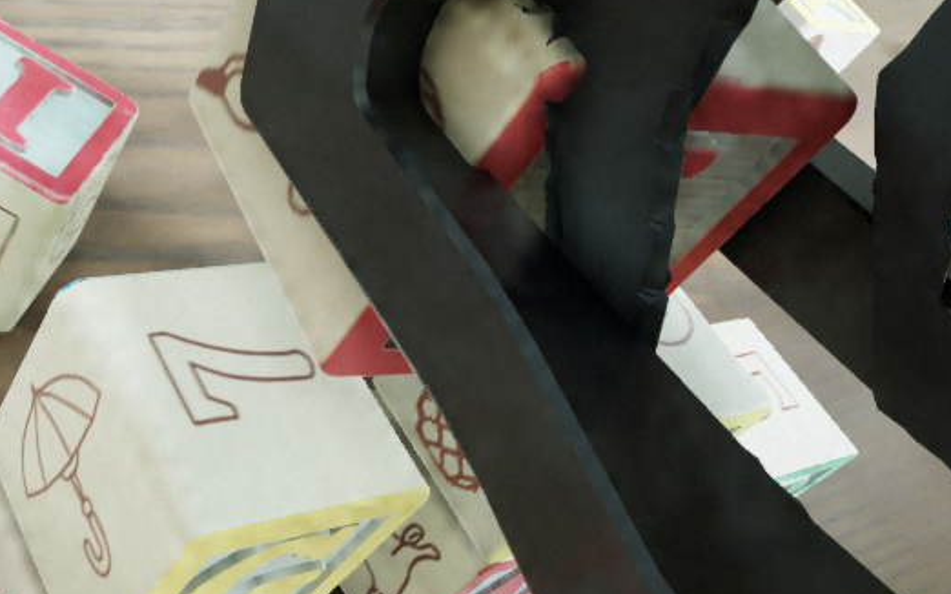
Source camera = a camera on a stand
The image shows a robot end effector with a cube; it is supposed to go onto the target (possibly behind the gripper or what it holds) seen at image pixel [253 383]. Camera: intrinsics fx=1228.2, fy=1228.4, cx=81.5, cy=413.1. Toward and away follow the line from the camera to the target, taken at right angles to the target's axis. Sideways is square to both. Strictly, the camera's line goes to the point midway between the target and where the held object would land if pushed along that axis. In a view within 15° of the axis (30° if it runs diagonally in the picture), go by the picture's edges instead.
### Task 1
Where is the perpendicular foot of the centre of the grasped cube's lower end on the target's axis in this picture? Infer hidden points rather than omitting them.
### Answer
[362, 237]
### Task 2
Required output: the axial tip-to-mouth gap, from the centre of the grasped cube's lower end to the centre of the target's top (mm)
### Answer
21.1 mm
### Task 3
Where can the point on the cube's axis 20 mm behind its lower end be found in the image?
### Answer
[521, 51]
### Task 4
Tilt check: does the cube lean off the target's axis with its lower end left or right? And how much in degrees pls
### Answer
Right, 0.9°
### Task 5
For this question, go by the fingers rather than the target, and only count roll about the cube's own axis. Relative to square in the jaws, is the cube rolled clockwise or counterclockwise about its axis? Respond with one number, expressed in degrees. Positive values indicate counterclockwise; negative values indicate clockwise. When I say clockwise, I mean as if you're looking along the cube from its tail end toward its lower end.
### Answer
-7.8
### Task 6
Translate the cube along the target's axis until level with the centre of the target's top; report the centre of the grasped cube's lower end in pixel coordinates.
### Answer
[272, 383]
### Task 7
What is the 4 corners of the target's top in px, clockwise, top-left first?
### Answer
[66, 276], [297, 255], [439, 490], [196, 544]
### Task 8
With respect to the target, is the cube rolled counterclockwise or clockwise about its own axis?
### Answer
Clockwise
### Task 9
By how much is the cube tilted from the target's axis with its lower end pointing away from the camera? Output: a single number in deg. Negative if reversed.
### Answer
-0.7
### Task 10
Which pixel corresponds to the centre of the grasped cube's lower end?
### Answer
[383, 238]
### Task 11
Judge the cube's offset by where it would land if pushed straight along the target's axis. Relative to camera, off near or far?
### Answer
Far
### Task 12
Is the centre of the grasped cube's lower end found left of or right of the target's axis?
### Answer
Right
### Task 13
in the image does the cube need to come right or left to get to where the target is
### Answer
left
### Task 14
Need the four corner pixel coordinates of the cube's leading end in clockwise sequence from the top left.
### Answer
[180, 108], [438, 128], [592, 370], [311, 381]
